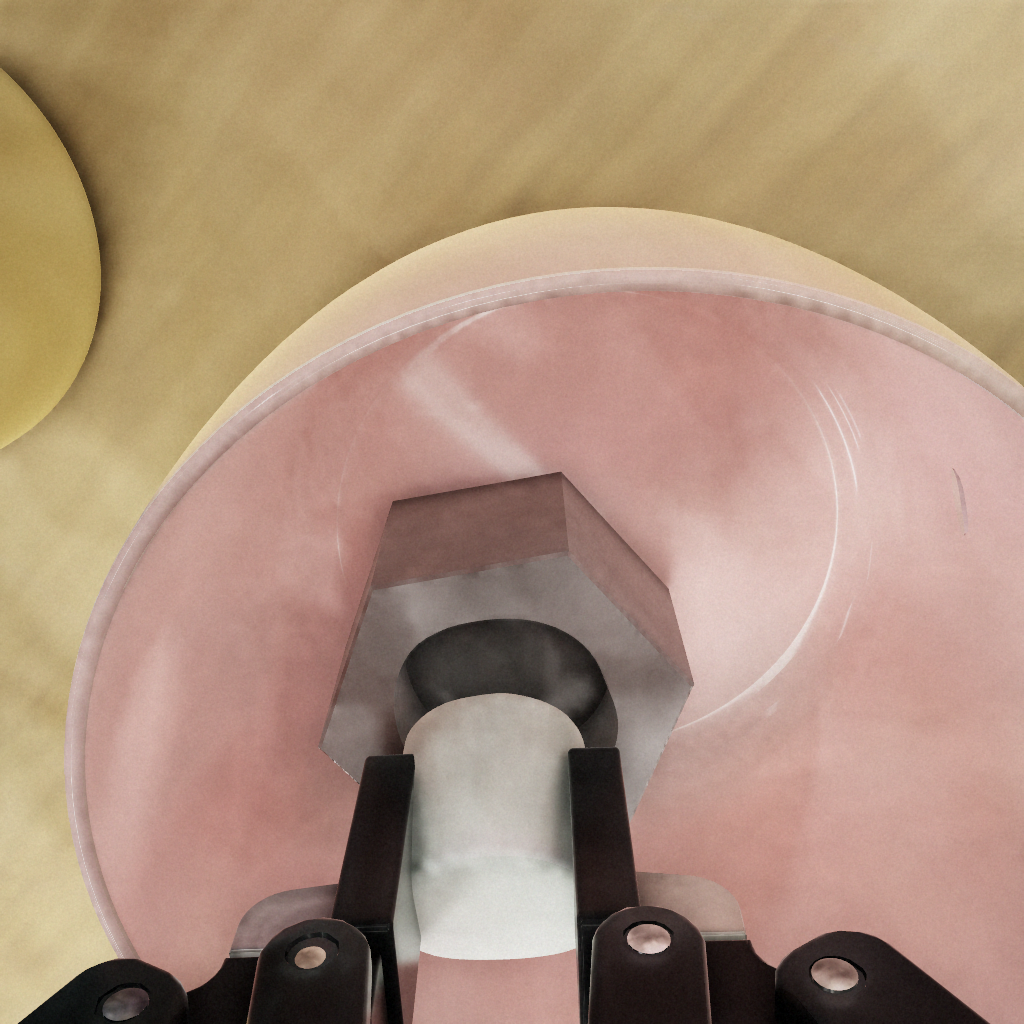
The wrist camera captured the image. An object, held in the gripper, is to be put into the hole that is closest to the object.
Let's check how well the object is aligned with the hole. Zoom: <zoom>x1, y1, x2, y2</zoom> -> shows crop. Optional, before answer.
<zoom>300, 480, 760, 940</zoom>
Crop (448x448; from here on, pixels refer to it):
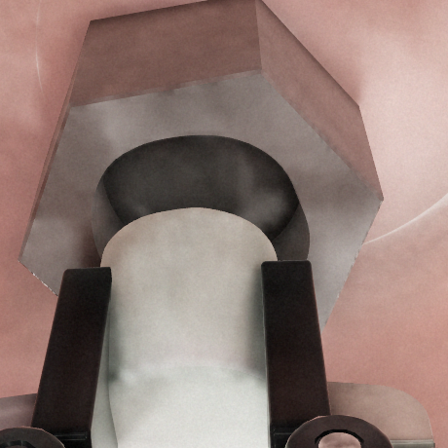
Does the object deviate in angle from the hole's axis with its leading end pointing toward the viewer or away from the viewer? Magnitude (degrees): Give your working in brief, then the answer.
If it were straight, the object would be seen about 34° from end-on
It's seen about 53° from end-on
Its back end leans 53 - 34 = 19° away from the viewer, so its leading end points toward the viewer
Final answer: 19° toward
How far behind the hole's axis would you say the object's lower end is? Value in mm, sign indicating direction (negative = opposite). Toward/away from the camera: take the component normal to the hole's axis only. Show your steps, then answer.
Leading end at [191, 258], hole at [198, 231]
Gap along the axis ≈ 3.9 mm
Pushed straight in, it lands at [192, 245]
Its miss has a component of 13.2 px away from the viewer
Scale that way ≈ 5.36 px/mm
Offset = 13.2 / 5.36 = 2.5 mm
Final answer: 2.5
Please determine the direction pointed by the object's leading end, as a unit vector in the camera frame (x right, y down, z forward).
[-0.01, -0.66, 0.75]
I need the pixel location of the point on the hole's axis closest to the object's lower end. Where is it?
[198, 245]
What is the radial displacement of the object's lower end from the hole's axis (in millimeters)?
2.6
